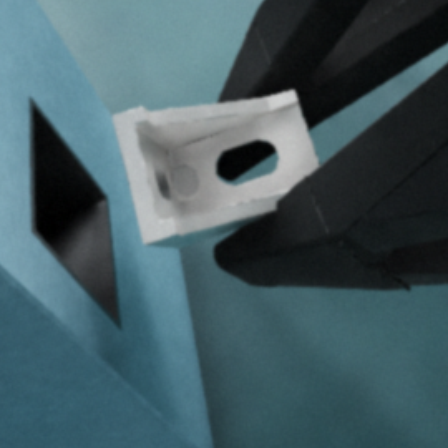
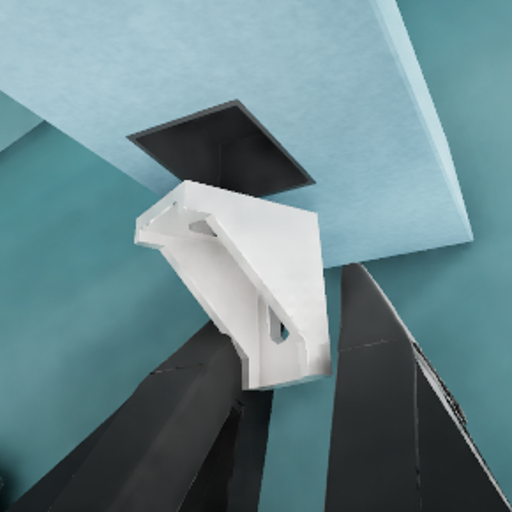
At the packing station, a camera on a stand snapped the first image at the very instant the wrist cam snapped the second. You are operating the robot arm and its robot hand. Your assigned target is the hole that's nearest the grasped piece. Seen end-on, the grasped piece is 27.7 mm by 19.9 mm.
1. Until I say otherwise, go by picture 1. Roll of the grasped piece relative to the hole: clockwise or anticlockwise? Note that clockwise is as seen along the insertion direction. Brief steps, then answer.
Across its leading end, its midline runs from (130, 126) to (162, 249)
Matched to the hole, that would run from (138, 136) to (155, 242)
So it's rolled about 27° anticlockwise
So: anticlockwise

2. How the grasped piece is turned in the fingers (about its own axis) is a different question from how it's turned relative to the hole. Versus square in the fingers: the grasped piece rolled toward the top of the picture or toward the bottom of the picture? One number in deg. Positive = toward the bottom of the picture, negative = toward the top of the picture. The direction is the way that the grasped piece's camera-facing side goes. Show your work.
Across its leading end, its midline runs from (130, 126) to (162, 249)
Square in the fingers, that would run from (137, 135) to (155, 243)
So it's rolled about 26° toward the bottom of the picture
So: +26

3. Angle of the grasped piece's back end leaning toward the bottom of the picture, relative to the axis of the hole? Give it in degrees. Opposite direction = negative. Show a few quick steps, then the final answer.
Leading end at (146, 186)
20 mm back along its center line: (266, 147)
If it were straight, that would be at (265, 146)
The difference has a component of 1.4 px toward the bottom of the picture
At about 6.53 px/mm, that's 1.4 / 6.53 = 0.2 mm
Its back end leans asin(0.2 / 20) = 1° that way, so its leading end points toward the top of the picture
So: +1

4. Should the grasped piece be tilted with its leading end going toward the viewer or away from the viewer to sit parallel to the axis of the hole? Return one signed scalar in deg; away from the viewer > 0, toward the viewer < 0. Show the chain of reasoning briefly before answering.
If it were straight, the grasped piece would be seen about 78° from end-on
It's seen about 80° from end-on
Its back end leans 80 - 78 = 2° away from the viewer, so its leading end points toward the viewer
So: +2

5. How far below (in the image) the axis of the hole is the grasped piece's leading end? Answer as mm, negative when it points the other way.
-0.6

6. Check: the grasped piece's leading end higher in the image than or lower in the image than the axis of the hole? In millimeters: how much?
higher, 0.6 mm
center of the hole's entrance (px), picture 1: (76, 213)
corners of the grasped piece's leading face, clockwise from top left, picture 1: (109, 112), (147, 137), (177, 249), (144, 250)
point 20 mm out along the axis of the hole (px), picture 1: (194, 174)
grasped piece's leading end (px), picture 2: (226, 216)
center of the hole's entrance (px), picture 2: (227, 162)
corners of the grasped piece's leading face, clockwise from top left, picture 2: (134, 220), (187, 177), (317, 213), (256, 245)
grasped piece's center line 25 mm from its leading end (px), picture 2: (227, 363)
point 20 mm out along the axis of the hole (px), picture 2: (224, 258)
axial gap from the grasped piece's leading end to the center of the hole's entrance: 12.1 mm
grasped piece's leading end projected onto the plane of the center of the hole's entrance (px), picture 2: (228, 161)
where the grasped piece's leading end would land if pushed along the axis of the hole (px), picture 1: (75, 209)
